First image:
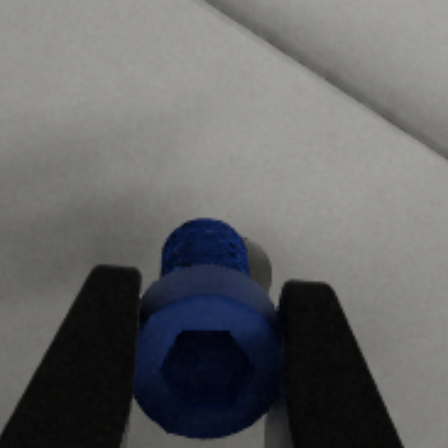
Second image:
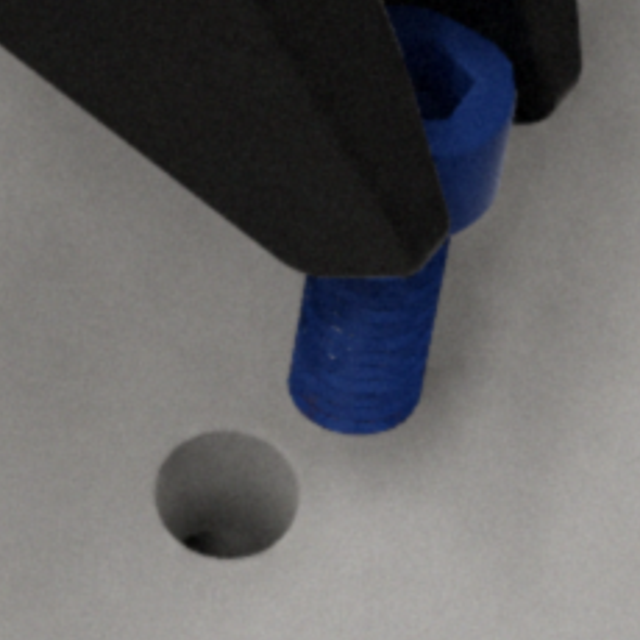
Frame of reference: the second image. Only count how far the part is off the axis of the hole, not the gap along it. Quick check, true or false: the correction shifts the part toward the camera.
True
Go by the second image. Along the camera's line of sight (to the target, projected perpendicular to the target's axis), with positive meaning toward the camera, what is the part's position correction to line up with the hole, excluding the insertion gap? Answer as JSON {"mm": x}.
{"mm": 2.8}
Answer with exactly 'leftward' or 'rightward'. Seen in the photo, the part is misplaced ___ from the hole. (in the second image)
rightward
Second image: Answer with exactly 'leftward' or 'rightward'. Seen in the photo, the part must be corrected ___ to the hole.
leftward
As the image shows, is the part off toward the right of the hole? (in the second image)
Yes
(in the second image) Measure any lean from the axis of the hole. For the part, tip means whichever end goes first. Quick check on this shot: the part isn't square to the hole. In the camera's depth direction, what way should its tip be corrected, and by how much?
Away from the camera, 15°
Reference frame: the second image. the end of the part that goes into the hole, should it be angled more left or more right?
right
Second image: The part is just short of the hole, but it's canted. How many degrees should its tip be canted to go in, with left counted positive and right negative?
-4°
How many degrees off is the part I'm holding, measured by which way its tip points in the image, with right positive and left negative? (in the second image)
-4°
